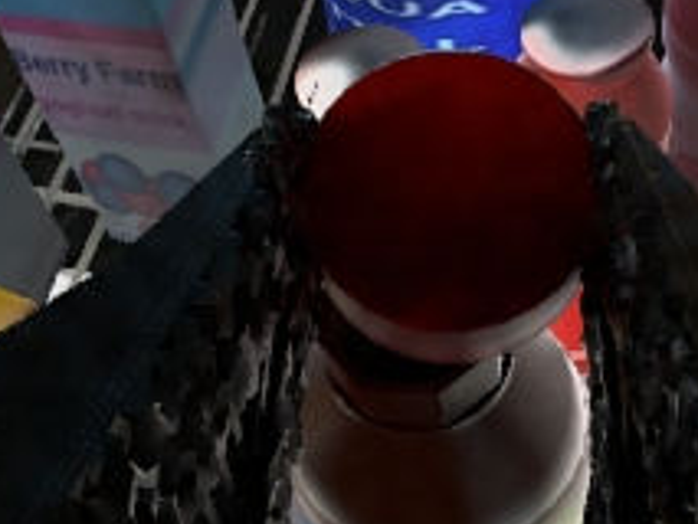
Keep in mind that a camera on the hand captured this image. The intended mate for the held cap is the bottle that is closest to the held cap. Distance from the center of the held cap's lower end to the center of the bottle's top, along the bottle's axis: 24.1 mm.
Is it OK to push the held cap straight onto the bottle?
Not yet. Swing the held cap's tail end 19° further from the camera, pivoting on its lower end. Shift the held cap 6.9 mm to the left and 3.2 mm further from the camera. Then guide it straight on.
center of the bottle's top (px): (408, 311)
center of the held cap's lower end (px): (452, 224)
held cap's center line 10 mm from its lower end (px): (451, 199)
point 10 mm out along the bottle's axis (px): (399, 273)
